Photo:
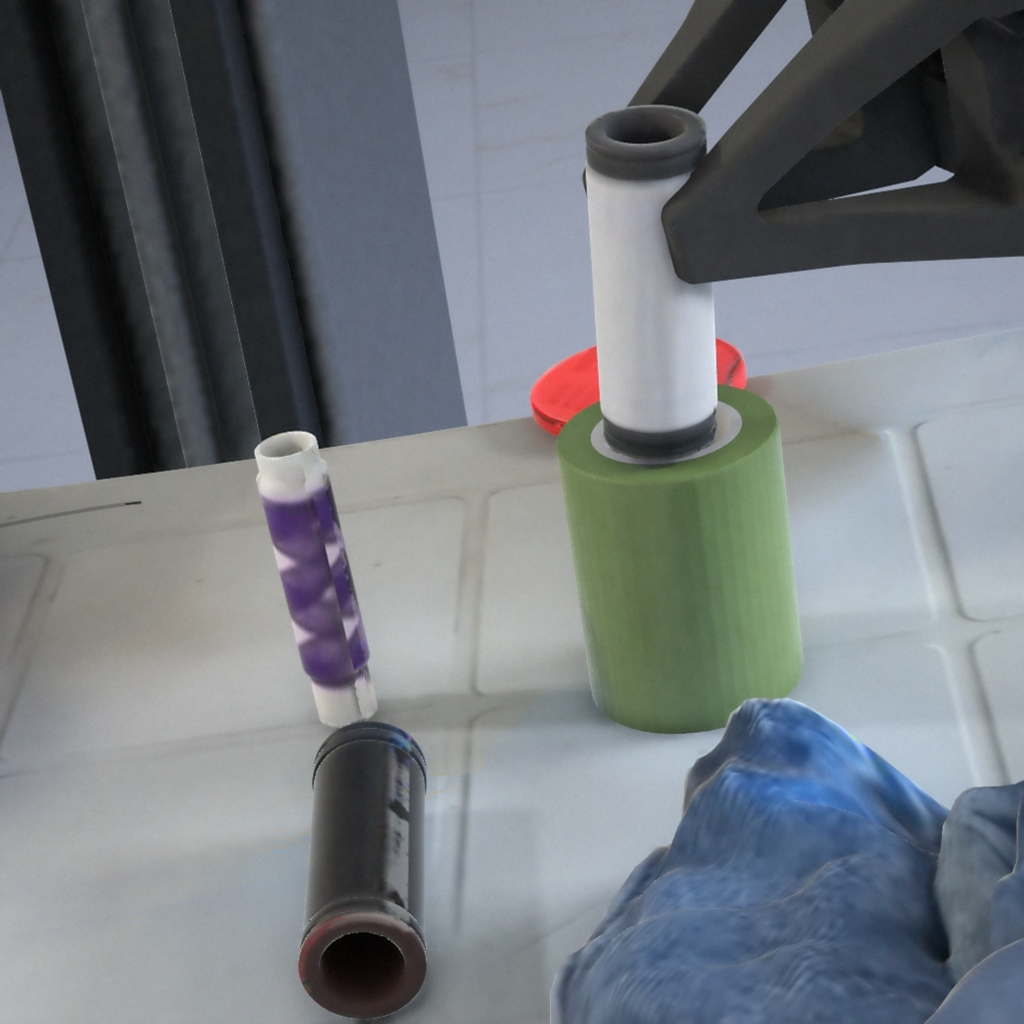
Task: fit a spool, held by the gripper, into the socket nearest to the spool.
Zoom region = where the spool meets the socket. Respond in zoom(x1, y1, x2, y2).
zoom(430, 70, 980, 620)
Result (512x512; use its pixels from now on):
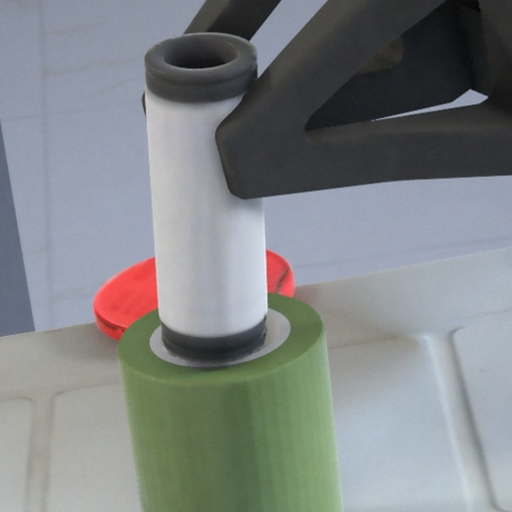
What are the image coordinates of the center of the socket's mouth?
(219, 334)
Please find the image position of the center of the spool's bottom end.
(214, 338)
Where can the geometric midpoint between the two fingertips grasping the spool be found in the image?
(187, 148)
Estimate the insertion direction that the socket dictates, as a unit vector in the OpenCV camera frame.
[0.14, 0.88, 0.45]
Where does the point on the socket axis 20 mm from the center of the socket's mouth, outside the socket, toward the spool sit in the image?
(207, 238)
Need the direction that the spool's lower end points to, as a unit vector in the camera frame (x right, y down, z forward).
[0.07, 0.85, 0.51]
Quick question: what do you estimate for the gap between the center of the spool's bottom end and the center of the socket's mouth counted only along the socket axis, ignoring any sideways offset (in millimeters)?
2.0 mm
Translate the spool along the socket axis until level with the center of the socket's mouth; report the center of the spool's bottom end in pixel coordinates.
(215, 347)
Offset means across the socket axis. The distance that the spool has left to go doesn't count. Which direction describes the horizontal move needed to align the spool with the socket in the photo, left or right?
Right
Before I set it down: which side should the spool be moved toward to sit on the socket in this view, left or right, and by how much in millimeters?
Right, 1.1 millimeters
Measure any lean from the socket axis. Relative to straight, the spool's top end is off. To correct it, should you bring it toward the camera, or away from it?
away
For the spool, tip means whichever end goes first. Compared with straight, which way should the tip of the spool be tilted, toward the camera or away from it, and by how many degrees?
Toward the camera, 3.8°
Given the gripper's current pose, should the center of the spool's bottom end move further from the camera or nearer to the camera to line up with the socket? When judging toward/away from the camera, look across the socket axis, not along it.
Further
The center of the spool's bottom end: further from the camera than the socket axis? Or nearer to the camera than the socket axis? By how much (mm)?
Nearer, 5.5 mm
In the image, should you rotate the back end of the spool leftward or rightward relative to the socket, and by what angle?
Leftward, 3.9°
